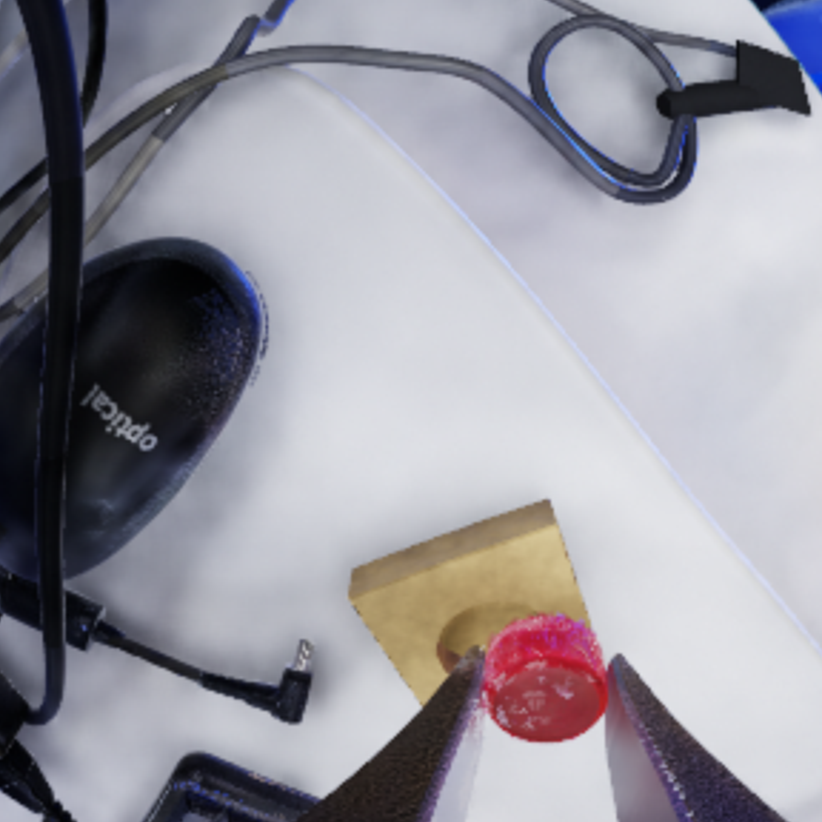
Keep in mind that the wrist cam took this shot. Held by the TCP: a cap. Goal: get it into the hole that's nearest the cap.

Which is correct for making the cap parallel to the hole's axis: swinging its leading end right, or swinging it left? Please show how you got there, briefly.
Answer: Leading end at (542, 656)
10 mm back along its center line: (543, 681)
If it were straight, that would be at (548, 682)
The difference has a component of 4.4 px left
At about 3.86 px/mm, that's 4.4 / 3.86 = 1.1 mm
Its rear end leans asin(1.1 / 10) = 6° that way, so its leading end points right
=> Left
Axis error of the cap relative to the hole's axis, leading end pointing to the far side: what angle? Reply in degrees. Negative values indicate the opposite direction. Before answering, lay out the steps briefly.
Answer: If it were straight, the cap would be seen about 45° from end-on
It's seen about 41° from end-on
Its rear end leans 45 - 41 = 4° to the near side, so its leading end points to the far side
=> +4
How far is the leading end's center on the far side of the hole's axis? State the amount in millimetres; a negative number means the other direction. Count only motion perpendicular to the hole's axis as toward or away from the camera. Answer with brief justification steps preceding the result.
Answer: Leading end at (542, 656), hole at (495, 646)
Gap along the axis ≈ 17.5 mm
Pushed straight in, it lands at (534, 614)
Its miss has a component of 25.8 px to the near side
Scale that way ≈ 2.5 px/mm
Offset = 25.8 / 2.5 = 10.3 mm
=> -10.3
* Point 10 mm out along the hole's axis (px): (497, 670)
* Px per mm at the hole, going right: 3.3
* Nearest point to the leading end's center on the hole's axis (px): (500, 689)
